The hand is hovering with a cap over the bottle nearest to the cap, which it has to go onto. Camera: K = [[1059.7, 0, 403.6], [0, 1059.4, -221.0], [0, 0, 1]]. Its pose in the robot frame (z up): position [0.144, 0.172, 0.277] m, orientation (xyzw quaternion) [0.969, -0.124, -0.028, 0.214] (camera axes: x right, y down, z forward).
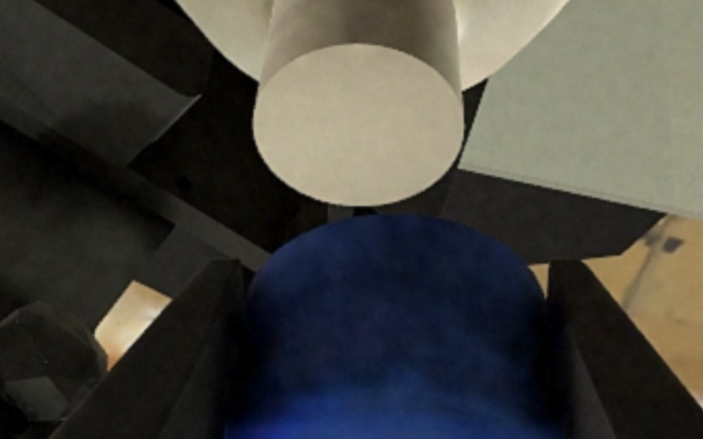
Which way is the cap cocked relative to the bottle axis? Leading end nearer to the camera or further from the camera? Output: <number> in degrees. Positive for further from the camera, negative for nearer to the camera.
-2

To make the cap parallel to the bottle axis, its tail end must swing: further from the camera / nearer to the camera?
nearer

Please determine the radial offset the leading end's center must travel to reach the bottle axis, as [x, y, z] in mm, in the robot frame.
[-4.3, 1.3, 0.0]

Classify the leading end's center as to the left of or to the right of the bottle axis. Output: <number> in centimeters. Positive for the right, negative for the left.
0.45

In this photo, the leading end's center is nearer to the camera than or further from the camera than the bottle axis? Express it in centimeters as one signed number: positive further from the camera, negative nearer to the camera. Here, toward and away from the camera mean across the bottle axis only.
0.00

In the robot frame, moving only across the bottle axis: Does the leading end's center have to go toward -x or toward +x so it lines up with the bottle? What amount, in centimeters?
0.43 cm -x

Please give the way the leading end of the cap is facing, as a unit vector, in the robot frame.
[0.01, 0.03, -1.00]

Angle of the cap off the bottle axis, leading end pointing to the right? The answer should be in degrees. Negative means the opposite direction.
0
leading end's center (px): (395, 319)
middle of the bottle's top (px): (358, 128)
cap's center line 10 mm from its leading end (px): (394, 426)
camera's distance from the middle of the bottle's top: 12.8 cm
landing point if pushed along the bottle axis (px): (397, 130)
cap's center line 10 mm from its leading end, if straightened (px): (394, 424)
